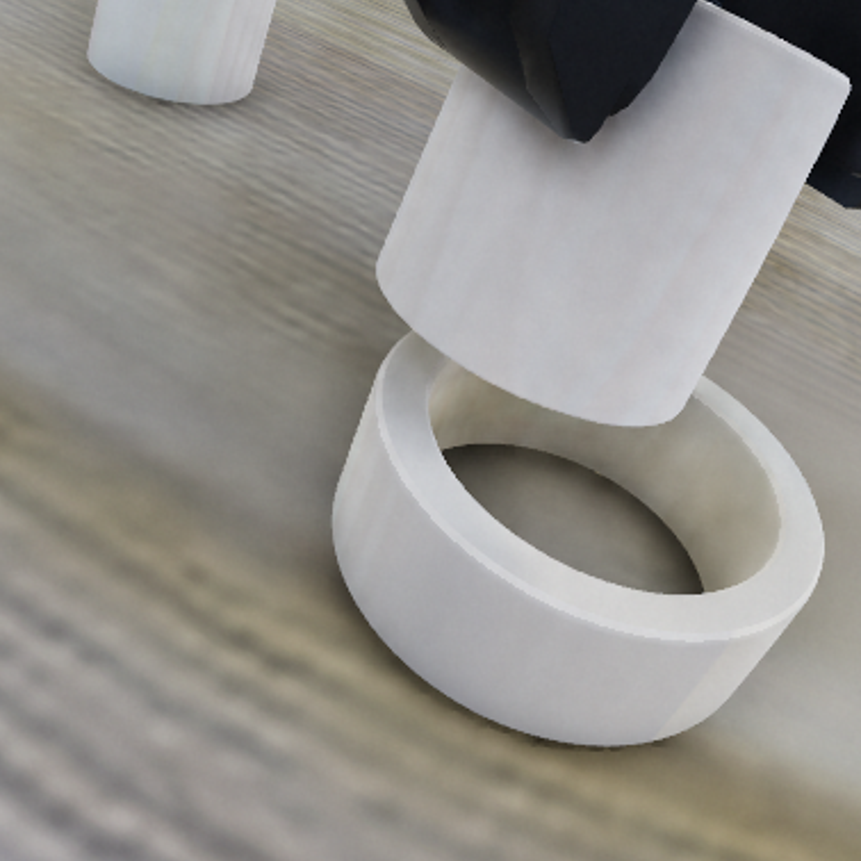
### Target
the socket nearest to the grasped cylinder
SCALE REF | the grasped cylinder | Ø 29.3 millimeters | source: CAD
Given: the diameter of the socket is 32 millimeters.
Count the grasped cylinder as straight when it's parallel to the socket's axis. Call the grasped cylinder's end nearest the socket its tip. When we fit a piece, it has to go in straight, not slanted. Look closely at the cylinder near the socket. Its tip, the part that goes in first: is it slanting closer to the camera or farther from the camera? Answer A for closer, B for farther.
A
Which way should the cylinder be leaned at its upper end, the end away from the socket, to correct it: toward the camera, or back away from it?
Toward the camera
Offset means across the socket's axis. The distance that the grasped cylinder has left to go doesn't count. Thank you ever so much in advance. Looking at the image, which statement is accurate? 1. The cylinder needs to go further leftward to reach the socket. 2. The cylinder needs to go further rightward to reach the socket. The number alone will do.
2
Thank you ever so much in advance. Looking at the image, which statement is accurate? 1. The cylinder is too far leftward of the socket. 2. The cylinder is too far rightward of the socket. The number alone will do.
1
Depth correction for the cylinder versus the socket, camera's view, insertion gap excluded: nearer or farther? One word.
nearer
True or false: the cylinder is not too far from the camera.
False
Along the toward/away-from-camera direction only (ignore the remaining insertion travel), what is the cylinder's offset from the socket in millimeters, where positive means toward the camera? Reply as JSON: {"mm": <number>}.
{"mm": -3.8}
